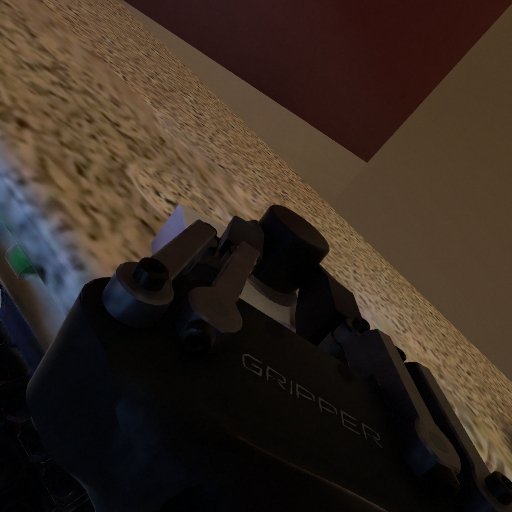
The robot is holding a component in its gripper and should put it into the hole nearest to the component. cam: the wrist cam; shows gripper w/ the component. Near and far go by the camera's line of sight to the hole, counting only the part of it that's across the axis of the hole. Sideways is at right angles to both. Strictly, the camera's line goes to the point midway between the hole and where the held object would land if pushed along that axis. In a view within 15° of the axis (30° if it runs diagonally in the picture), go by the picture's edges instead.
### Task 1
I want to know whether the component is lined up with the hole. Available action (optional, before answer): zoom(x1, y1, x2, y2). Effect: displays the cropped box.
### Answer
zoom(180, 220, 340, 380)
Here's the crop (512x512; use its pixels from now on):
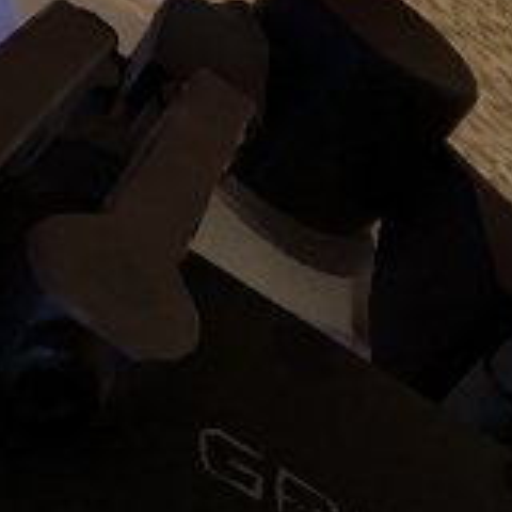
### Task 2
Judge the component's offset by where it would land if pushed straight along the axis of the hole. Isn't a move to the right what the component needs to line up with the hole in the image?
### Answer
Yes
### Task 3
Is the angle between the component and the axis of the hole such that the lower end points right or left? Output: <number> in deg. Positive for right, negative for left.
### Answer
4
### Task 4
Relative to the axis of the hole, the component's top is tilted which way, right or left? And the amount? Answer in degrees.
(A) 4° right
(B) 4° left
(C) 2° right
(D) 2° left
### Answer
B
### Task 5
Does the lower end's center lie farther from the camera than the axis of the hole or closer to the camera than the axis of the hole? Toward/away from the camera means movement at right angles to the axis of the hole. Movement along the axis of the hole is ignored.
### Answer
Closer
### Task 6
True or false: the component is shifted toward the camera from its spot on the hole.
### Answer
True
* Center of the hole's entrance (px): (276, 179)
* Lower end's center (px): (281, 156)
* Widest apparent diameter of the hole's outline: 257 px
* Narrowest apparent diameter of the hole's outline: 99 px
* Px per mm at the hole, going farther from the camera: 2.8
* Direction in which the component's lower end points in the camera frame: [-0.56, 0.74, 0.37]
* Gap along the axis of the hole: 3.8 mm
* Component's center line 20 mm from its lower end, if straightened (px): (377, 50)
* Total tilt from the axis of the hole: 4°
